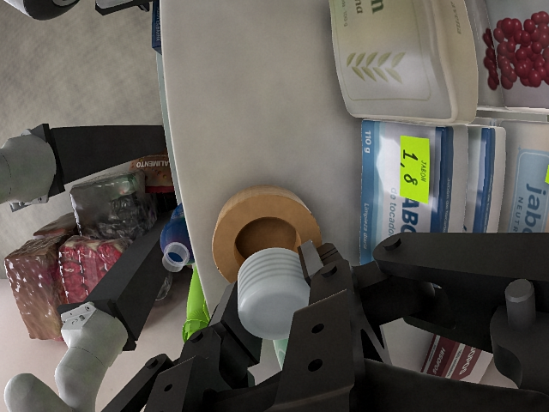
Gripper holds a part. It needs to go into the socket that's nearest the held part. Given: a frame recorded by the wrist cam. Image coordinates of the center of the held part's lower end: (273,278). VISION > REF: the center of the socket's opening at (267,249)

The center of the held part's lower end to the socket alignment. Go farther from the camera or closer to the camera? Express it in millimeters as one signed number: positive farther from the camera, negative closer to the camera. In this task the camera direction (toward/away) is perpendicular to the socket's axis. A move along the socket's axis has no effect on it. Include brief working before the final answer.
Leading end at (273,278), socket at (267,249)
Gap along the axis ≈ 14.6 mm
Pushed straight in, it lands at (270,262)
Its miss has a component of 13.6 px farther from the camera
Scale that way ≈ 1.93 px/mm
Offset = 13.6 / 1.93 = 7.0 mm
So: -7.0
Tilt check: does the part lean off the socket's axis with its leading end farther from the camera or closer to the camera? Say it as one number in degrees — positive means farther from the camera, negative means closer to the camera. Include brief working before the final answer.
Leading end at (273,278)
20 mm back along its center line: (279,311)
If it were straight, that would be at (279,307)
The difference has a component of 3.7 px farther from the camera
At about 2.16 px/mm, that's 3.7 / 2.16 = 1.7 mm
Its back end leans asin(1.7 / 20) = 5° that way, so its leading end points closer to the camera
So: -5
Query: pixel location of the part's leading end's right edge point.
(309,271)
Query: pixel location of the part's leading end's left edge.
(238,285)
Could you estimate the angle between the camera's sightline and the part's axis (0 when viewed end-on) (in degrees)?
37 degrees
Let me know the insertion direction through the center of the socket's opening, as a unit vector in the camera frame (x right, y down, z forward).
[-0.10, -0.28, 0.96]
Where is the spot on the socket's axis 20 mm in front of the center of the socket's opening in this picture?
(272,270)
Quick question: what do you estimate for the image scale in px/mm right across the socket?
2.2
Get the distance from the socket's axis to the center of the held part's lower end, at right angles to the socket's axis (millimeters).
7.0 mm
